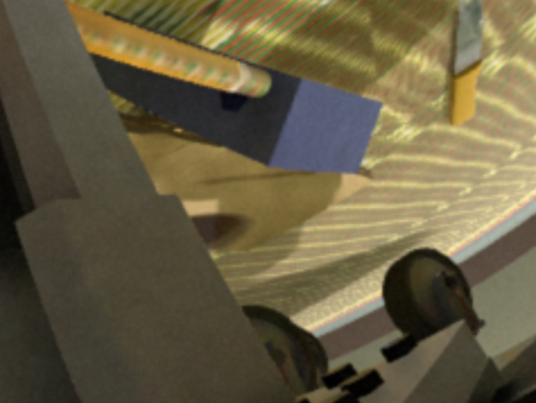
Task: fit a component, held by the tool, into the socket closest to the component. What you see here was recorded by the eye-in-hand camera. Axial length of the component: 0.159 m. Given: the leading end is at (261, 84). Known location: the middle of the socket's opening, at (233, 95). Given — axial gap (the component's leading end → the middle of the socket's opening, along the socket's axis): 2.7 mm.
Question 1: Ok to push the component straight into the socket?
Not yet. Move the component 4.7 mm down in the image and 8.7 mm away from the camera. Then slide it straight in.
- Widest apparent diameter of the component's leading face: 28 px
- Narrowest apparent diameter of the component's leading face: 23 px
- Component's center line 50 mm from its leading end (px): (112, 38)
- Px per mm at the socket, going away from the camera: 3.2
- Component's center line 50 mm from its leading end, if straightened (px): (112, 35)
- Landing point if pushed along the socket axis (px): (266, 85)
